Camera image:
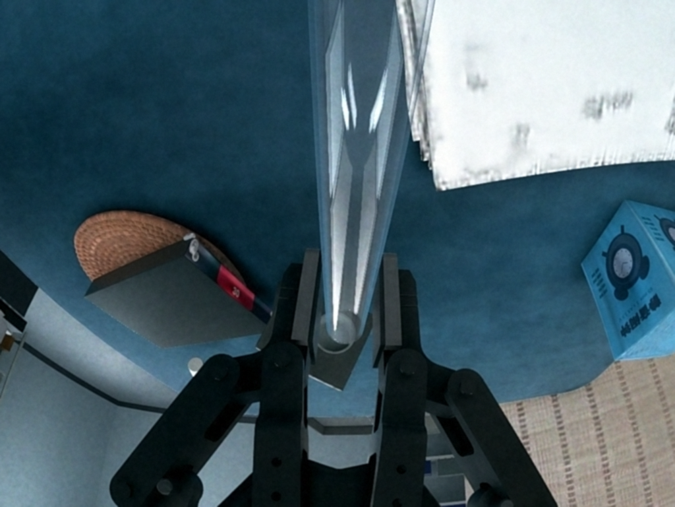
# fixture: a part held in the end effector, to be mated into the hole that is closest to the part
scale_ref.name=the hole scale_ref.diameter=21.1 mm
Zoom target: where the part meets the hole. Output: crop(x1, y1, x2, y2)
crop(290, 260, 410, 380)
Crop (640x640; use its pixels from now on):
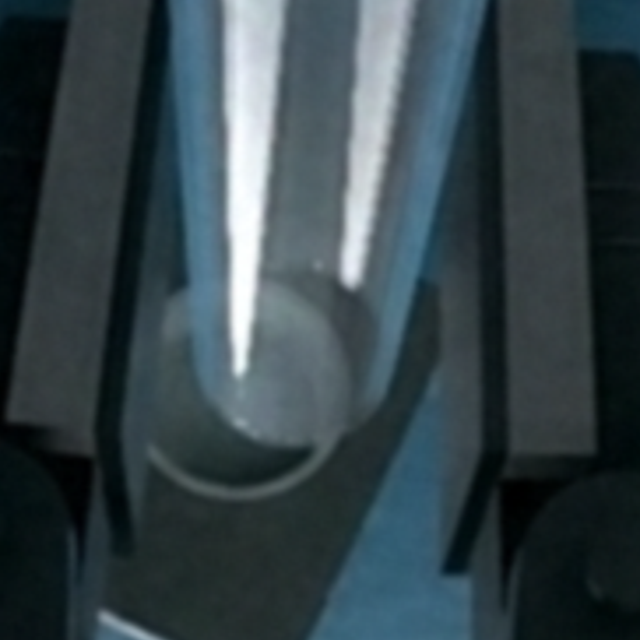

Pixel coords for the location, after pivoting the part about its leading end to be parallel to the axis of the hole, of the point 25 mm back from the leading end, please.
[316, 303]

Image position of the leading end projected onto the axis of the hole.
[241, 374]

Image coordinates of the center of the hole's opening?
[237, 386]

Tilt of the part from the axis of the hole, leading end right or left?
right

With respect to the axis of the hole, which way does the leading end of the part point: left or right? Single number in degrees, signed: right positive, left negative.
3

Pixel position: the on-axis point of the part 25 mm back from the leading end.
[302, 267]

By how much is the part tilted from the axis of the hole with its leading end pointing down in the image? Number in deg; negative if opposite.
8

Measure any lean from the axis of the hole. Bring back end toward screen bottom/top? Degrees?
Toward screen bottom, 8°

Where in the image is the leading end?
[294, 353]

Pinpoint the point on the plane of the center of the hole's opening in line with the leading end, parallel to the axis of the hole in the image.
[288, 367]

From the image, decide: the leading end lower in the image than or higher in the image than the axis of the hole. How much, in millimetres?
higher, 2 mm

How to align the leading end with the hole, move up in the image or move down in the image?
down
